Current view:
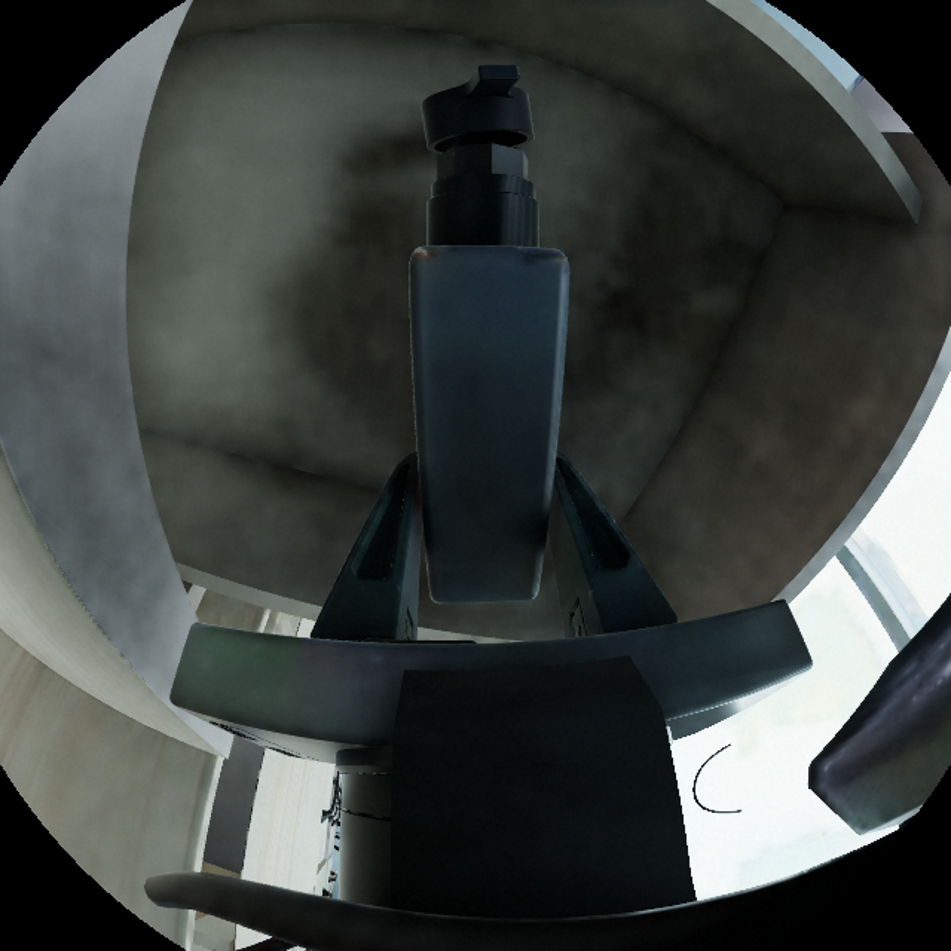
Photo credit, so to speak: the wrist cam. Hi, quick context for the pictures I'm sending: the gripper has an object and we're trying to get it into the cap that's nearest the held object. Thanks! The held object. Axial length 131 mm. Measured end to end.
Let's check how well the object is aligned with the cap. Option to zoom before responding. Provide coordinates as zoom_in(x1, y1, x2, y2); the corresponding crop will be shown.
zoom_in(240, 20, 600, 380)
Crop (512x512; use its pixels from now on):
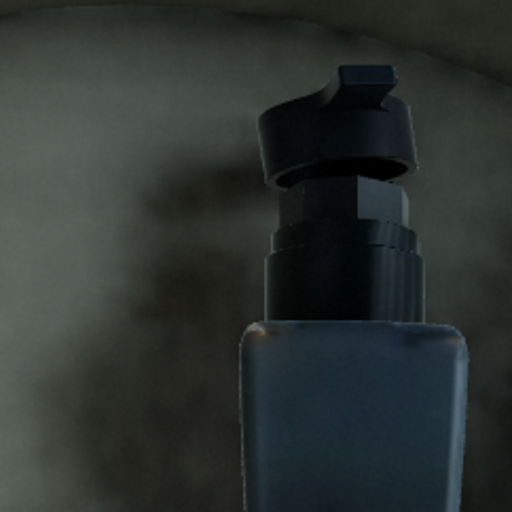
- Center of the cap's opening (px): (342, 174)
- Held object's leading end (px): (345, 195)
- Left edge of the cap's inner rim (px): (275, 184)
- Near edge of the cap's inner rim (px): (339, 159)
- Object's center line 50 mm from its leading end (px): (344, 432)
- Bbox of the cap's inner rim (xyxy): [276, 158, 408, 189]
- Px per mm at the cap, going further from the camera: 1.1
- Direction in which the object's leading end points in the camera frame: [0.00, -0.88, -0.48]
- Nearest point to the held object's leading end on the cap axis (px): (345, 199)
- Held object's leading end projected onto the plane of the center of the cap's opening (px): (341, 170)
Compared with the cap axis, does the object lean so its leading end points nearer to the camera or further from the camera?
Further
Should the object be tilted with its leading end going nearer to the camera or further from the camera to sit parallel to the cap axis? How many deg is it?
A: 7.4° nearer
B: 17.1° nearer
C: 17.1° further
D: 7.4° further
A
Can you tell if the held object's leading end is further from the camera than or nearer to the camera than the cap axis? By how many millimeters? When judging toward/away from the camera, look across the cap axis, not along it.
Nearer, 4 mm
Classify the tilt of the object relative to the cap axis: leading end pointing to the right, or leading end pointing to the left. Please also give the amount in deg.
Right, 6.9°
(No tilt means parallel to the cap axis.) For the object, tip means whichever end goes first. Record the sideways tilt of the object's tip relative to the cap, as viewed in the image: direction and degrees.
Right, 6.9°
